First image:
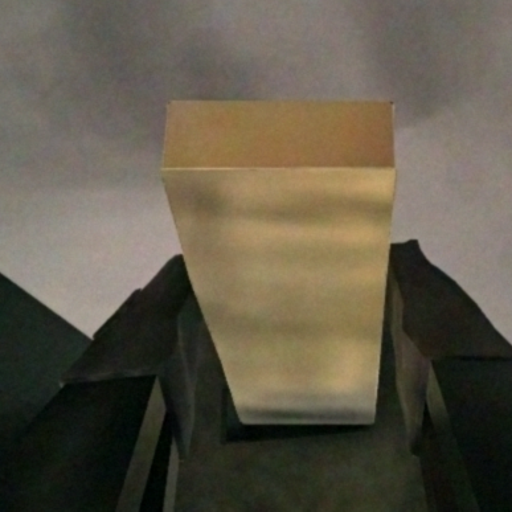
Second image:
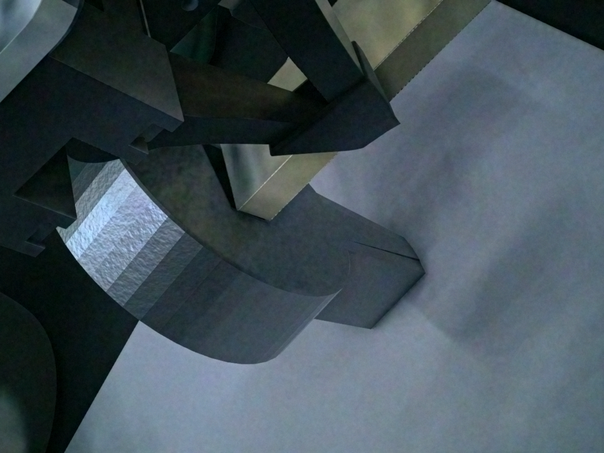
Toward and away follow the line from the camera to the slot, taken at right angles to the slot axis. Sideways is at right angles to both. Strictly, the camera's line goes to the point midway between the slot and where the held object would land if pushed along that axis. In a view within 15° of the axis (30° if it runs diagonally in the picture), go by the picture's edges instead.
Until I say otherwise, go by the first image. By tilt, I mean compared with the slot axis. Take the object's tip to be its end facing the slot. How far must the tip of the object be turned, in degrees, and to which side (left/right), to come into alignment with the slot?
7 degrees, right
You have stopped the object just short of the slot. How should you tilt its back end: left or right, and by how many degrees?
Left, 7°
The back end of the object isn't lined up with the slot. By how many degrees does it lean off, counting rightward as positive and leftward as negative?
+7°
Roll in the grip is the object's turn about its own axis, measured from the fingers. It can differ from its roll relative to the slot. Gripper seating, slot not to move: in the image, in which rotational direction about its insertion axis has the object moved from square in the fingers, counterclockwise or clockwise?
Clockwise
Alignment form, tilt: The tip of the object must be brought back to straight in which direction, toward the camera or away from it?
The tip must be brought back 7° toward the camera.
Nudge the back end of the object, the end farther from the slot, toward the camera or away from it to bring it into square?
Away from it
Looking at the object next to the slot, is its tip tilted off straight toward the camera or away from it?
Its tip is tilted off away from the camera.
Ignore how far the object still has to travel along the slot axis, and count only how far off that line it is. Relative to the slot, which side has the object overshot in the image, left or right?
Right
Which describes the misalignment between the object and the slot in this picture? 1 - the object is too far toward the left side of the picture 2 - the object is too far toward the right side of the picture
2
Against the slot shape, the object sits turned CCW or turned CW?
CW
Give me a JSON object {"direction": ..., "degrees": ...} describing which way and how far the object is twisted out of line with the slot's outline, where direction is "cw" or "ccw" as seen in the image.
{"direction": "cw", "degrees": 2}
